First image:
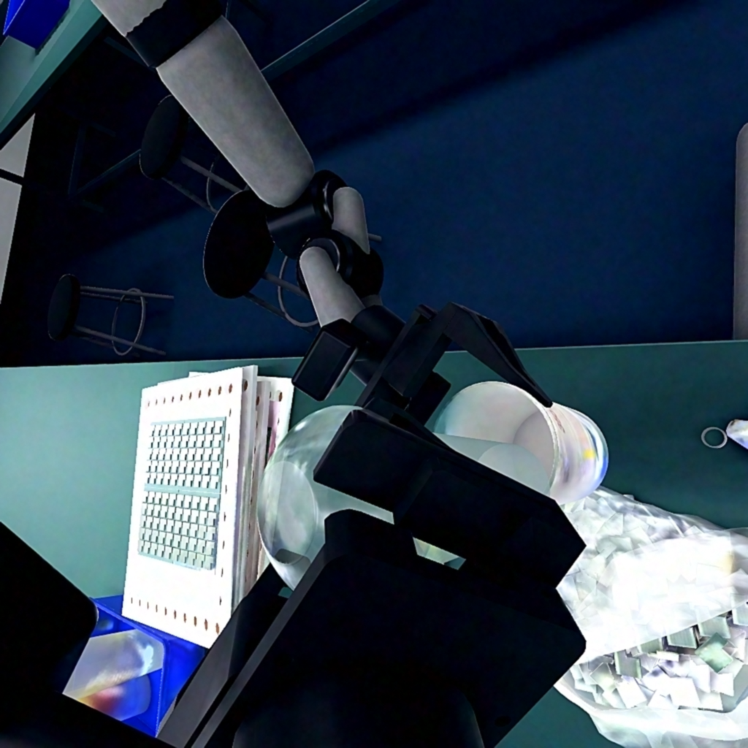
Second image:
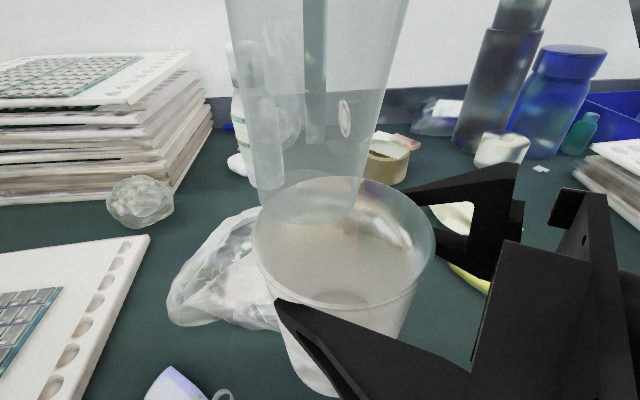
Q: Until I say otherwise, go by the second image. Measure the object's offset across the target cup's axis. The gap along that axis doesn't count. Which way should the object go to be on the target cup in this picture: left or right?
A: right
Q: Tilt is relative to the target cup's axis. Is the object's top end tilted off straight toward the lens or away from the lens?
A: Away from the lens, 2 degrees.
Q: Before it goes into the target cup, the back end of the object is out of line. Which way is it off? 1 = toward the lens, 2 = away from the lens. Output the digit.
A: 2
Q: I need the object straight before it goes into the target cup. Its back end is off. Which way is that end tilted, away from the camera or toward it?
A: Away from the camera.
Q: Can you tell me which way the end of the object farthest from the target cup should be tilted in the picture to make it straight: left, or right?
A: Left
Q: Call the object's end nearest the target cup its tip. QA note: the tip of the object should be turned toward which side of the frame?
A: Right
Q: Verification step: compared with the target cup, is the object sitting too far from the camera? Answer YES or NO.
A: YES
